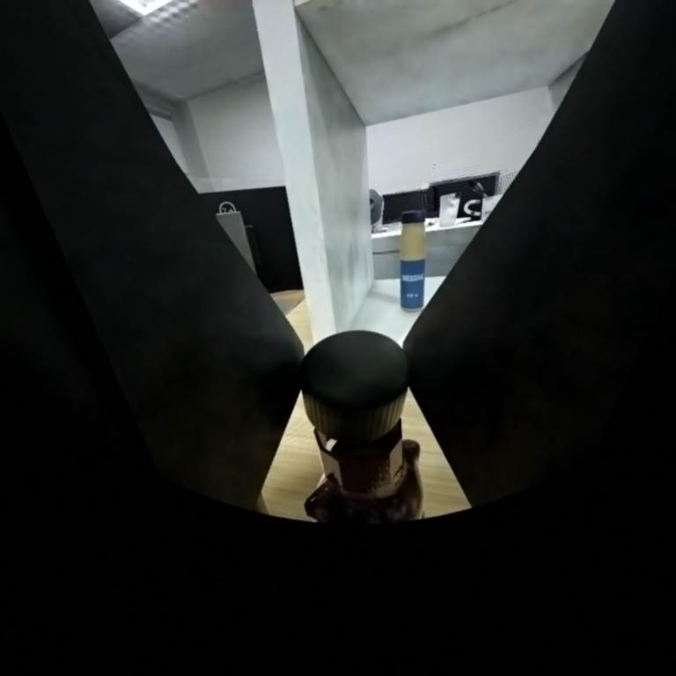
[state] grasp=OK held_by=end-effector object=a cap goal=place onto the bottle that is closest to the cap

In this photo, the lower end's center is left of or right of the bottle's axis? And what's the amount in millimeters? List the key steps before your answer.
Lower end at (353, 396), bottle at (357, 424)
Gap along the axis ≈ 9.3 mm
Pushed straight on, it lands at (355, 414)
Its miss has a component of 0.2 px left
Scale that way ≈ 2.53 px/mm
Offset = 0.2 / 2.53 = 0.1 mm
=> 0.1 mm left

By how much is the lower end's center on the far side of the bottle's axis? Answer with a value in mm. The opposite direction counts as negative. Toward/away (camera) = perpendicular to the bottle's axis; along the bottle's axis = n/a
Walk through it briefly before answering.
Lower end at (353, 396), bottle at (357, 424)
Gap along the axis ≈ 9.3 mm
Pushed straight on, it lands at (355, 414)
Its miss has a component of 10.8 px away from the camera
Scale that way ≈ 1.86 px/mm
Offset = 10.8 / 1.86 = 5.8 mm
=> +5.8

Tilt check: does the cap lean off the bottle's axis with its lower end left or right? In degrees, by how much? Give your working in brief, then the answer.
Lower end at (353, 396)
20 mm back along its center line: (353, 361)
If it were straight, that would be at (348, 351)
The difference has a component of 3.2 px right
At about 2.9 px/mm, that's 3.2 / 2.9 = 1.1 mm
Its top leans asin(1.1 / 20) = 3° that way, so its lower end points left
=> 3° left

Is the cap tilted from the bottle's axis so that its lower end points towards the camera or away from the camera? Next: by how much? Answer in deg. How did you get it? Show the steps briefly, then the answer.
If it were straight, the cap would be seen about 51° from end-on
It's seen about 35° from end-on
Its top leans 51 - 35 = 16° towards the camera, so its lower end points away from the camera
=> 16° away

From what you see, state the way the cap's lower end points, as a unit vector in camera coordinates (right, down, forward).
[0.05, 0.74, 0.67]
